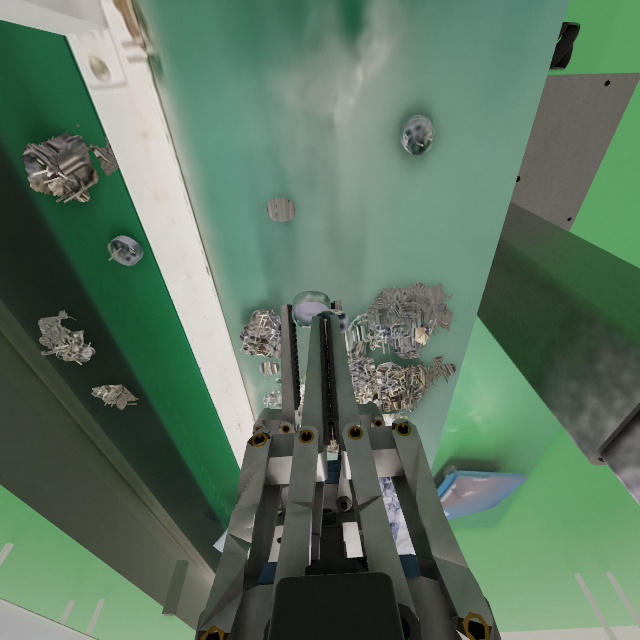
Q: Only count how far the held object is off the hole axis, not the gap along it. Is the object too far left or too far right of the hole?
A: right
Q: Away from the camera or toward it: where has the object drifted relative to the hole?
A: Away from it
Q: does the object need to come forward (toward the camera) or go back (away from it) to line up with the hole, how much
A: forward, 2 mm
